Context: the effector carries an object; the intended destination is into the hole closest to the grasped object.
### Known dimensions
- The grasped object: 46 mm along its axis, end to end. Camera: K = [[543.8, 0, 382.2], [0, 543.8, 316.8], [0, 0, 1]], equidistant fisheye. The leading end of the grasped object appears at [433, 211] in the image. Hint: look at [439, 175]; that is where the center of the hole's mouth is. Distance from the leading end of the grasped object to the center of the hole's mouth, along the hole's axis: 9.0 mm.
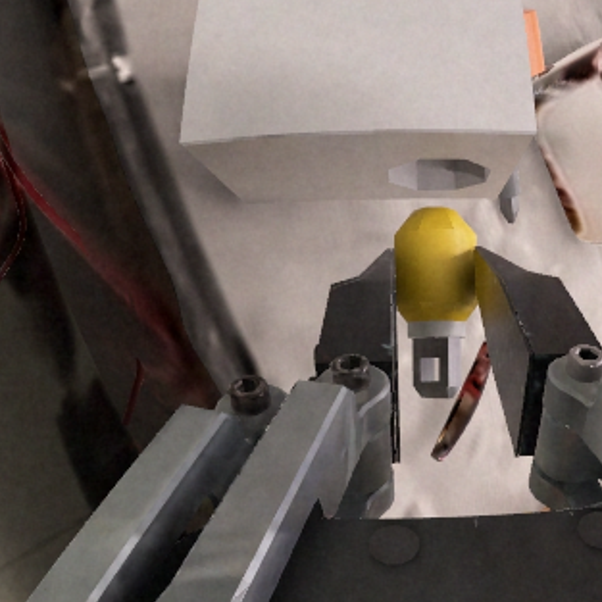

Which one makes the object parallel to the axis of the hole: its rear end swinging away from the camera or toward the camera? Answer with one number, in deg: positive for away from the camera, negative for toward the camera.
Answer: 1

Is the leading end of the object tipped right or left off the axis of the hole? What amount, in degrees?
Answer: 0°
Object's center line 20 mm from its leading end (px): [435, 290]
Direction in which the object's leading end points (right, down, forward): [-0.01, -1.00, 0.07]
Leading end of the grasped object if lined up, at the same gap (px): [440, 210]
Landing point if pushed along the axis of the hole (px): [432, 177]
